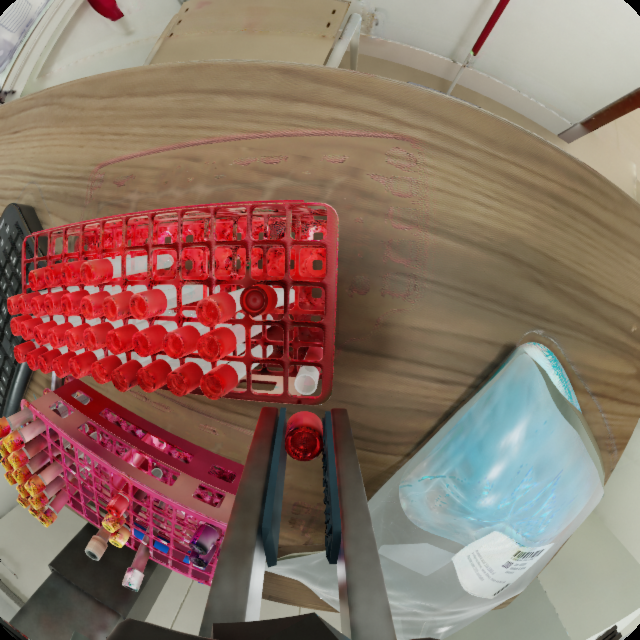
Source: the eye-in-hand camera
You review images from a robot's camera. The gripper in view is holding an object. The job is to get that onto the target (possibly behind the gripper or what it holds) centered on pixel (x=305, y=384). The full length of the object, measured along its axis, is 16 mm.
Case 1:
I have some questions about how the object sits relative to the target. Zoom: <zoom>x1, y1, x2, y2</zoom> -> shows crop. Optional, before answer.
<zoom>210, 350, 360, 500</zoom>
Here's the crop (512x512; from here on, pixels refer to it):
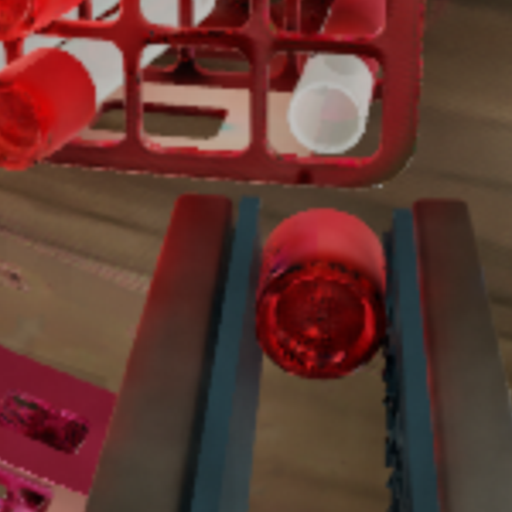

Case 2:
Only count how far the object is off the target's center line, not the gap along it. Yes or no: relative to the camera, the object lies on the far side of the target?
Yes

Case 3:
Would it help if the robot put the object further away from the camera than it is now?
No

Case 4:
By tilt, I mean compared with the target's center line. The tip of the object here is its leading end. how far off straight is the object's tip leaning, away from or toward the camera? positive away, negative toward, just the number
+7°

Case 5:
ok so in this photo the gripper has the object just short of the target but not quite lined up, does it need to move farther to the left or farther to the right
farther to the left

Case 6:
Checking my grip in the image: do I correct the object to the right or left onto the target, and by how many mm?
Left, 4.3 mm

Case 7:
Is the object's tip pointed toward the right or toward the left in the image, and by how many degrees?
Toward the left, 3°

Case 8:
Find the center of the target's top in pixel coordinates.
[326, 118]

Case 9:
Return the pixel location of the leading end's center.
[323, 265]

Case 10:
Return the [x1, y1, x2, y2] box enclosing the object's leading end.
[261, 208, 384, 319]

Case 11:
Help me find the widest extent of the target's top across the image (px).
80 px

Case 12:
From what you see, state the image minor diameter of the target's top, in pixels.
73 px

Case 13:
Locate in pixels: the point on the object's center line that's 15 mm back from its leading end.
[320, 319]

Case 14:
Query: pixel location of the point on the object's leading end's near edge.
[337, 209]

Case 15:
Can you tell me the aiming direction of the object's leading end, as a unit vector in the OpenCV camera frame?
[-0.03, -0.04, 1.00]

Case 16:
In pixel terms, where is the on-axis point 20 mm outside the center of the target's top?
[309, 174]

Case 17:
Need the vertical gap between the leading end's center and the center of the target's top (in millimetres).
30.9 mm

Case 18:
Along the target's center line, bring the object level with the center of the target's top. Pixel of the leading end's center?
[345, 162]
